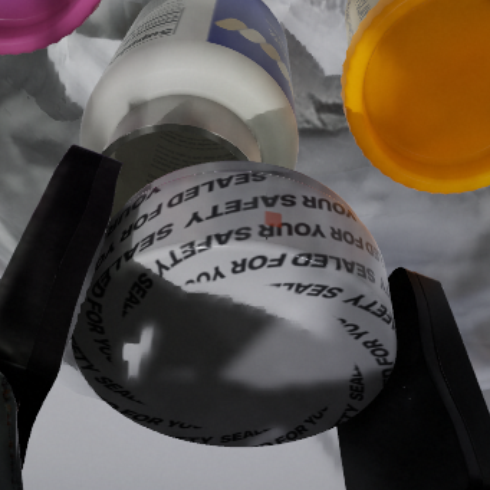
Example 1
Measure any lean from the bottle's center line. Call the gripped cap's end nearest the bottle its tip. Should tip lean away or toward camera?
away

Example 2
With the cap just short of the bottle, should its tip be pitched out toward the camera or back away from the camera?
Back away from the camera

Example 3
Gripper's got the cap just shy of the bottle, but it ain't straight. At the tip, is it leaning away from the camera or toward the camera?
Toward

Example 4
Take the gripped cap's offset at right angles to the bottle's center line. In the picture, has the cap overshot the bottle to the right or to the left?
It has overshot to the right.

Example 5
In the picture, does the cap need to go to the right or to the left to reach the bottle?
It needs to go to the left.

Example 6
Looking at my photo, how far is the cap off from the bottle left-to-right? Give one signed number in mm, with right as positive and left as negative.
+11.0 mm

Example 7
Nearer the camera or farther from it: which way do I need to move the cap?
Farther from it.
